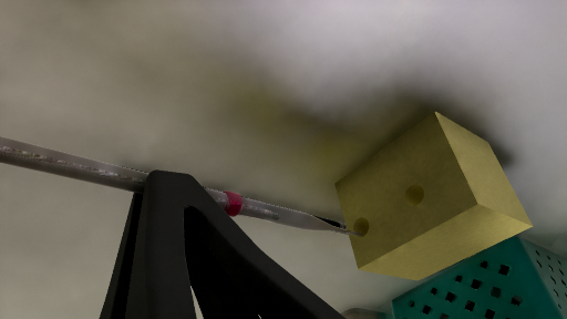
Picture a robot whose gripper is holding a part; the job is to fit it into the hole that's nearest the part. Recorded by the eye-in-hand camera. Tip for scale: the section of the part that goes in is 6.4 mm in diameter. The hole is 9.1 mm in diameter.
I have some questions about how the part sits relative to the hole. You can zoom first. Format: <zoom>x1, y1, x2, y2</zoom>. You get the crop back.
<zoom>280, 170, 400, 290</zoom>
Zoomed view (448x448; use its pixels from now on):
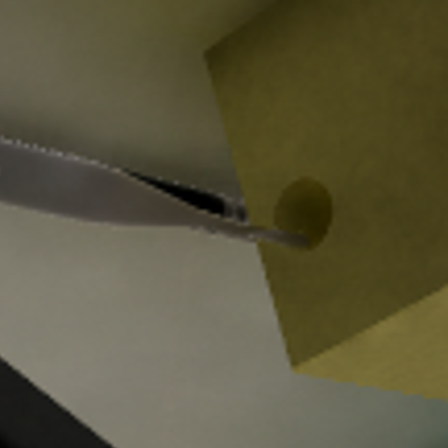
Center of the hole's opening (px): [302, 214]
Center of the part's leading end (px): [308, 244]
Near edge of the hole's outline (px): [331, 222]
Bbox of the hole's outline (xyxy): [274, 177, 332, 252]
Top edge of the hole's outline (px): [311, 178]
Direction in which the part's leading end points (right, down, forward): [0.74, 0.25, 0.62]
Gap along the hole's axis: 3.7 mm
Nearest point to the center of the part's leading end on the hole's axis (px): [282, 209]
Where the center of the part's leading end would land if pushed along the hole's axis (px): [328, 249]
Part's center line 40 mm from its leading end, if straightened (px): [52, 180]

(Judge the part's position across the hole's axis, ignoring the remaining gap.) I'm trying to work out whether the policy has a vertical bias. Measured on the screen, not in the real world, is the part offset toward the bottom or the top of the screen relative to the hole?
Bottom

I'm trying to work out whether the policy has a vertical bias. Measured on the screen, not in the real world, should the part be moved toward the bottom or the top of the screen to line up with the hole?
Top

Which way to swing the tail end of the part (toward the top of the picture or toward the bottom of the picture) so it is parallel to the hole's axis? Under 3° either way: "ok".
ok

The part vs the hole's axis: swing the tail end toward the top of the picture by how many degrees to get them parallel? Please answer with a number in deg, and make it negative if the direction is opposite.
1

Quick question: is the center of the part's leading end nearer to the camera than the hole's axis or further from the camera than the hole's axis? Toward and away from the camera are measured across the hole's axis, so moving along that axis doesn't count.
Nearer

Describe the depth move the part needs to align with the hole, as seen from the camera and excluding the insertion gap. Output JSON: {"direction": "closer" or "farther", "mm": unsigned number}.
{"direction": "farther", "mm": 5.1}
